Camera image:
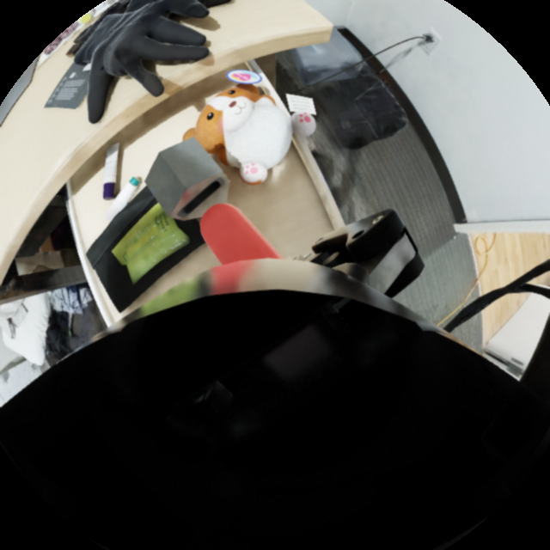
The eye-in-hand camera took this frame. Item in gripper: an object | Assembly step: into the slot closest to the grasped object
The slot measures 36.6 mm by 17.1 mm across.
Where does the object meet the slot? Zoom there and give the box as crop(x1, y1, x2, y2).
crop(180, 160, 300, 280)
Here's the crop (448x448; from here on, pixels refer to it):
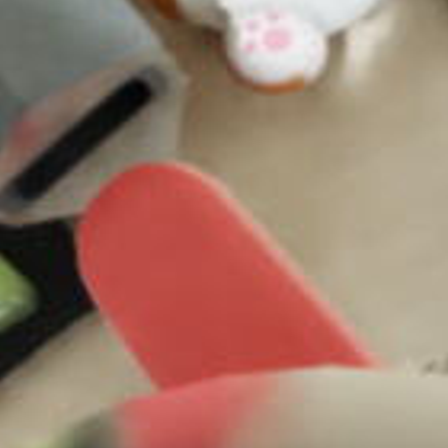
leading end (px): (112, 187)
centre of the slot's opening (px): (80, 141)
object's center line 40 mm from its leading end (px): (229, 334)
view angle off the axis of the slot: 69°
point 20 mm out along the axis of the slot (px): (135, 212)
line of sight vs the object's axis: 73°
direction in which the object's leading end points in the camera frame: [-0.62, -0.78, -0.12]
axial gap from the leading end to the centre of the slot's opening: 12 mm
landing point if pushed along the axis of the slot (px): (81, 146)

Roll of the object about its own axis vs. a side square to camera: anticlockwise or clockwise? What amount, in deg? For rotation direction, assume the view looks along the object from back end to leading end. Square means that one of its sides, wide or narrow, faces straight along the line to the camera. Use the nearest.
anticlockwise, 23°

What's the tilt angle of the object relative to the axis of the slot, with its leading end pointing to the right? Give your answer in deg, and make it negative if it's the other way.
0

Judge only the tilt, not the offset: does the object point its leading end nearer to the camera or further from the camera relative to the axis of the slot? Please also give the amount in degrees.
nearer, 1°

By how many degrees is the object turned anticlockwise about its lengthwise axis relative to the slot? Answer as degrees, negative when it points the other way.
15
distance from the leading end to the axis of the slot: 3 mm
